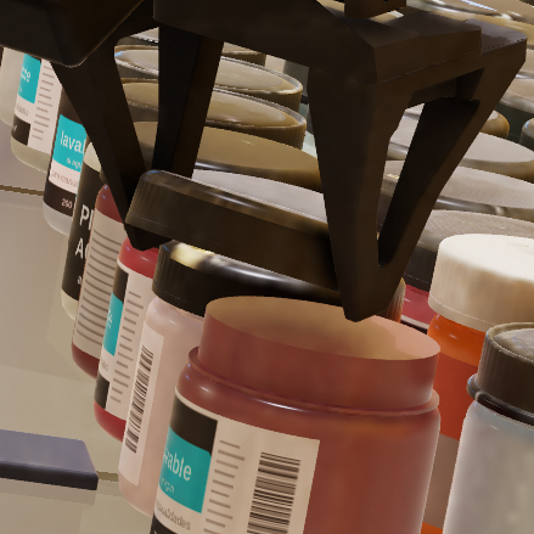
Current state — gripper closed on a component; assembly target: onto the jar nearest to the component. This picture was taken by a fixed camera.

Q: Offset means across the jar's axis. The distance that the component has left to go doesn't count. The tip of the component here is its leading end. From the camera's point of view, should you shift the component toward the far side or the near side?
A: The near side

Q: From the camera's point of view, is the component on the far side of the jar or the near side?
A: The far side

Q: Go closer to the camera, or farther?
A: Closer.

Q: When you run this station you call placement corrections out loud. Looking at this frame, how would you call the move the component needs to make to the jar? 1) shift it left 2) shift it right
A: 2

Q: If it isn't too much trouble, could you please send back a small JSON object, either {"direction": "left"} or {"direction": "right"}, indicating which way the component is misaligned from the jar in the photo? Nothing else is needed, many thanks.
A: {"direction": "left"}

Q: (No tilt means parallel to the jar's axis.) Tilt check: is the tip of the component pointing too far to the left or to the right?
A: left

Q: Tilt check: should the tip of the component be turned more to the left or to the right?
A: right

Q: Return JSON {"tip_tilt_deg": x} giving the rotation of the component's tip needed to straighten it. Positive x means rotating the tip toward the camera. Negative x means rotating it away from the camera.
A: {"tip_tilt_deg": -9.8}

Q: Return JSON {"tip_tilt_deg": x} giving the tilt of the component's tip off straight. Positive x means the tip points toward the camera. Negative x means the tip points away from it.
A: {"tip_tilt_deg": 9.8}

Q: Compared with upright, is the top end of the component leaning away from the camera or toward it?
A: away
